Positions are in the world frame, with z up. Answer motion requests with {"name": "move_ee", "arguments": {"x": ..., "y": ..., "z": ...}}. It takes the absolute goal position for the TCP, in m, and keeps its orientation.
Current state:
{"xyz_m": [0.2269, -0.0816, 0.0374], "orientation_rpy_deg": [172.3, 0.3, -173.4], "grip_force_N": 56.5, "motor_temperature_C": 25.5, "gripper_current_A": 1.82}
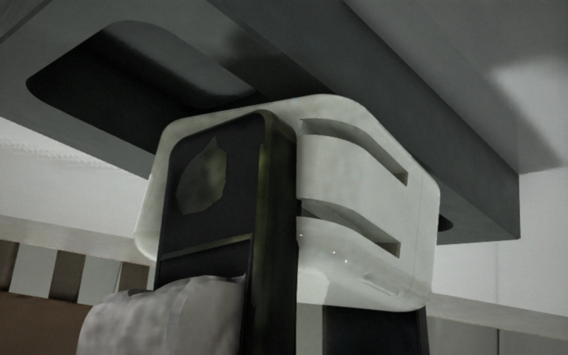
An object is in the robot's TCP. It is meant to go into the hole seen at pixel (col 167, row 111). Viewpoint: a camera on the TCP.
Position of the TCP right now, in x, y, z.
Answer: [0.2269, -0.0816, 0.0374]

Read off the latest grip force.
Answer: 56.5 N
